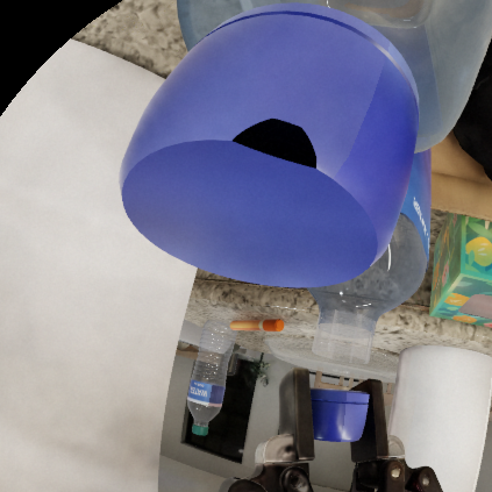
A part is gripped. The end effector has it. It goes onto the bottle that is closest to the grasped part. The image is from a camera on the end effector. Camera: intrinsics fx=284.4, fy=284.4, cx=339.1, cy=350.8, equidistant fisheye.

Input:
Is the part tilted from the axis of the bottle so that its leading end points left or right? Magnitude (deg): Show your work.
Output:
Leading end at (334,390)
20 mm back along its center line: (331,434)
If it were straight, that would be at (326,433)
The difference has a component of 5.2 px right
At about 2.22 px/mm, that's 5.2 / 2.22 = 2.3 mm
Its rear end leans asin(2.3 / 20) = 7° that way, so its leading end points left
=> 7° left

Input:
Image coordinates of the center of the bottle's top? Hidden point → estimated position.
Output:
(340,357)

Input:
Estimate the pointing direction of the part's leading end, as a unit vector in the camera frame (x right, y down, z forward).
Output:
[0.07, -0.98, 0.17]

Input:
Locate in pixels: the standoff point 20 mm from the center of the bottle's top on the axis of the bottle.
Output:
(331,403)

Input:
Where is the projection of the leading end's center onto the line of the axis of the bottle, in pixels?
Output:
(334,389)

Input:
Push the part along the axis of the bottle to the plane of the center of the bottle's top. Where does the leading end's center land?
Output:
(340,359)

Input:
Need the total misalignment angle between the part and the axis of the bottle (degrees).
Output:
7
